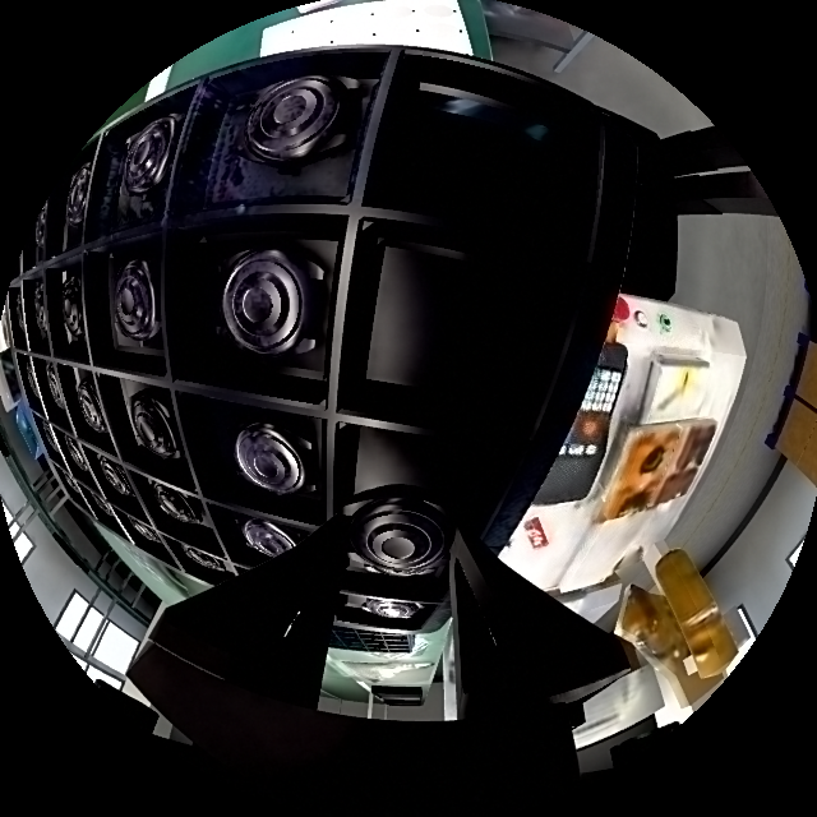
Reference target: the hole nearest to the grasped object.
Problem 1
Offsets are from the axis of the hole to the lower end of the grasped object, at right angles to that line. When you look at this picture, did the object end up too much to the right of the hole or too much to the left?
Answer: left
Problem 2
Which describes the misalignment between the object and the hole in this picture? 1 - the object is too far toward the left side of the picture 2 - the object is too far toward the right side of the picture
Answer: 1
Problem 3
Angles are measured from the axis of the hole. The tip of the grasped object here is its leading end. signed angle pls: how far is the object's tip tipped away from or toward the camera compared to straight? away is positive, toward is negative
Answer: +6°
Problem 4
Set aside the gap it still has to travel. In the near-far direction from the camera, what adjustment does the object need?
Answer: Move it nearer the camera.
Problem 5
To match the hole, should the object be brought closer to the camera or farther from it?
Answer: Closer
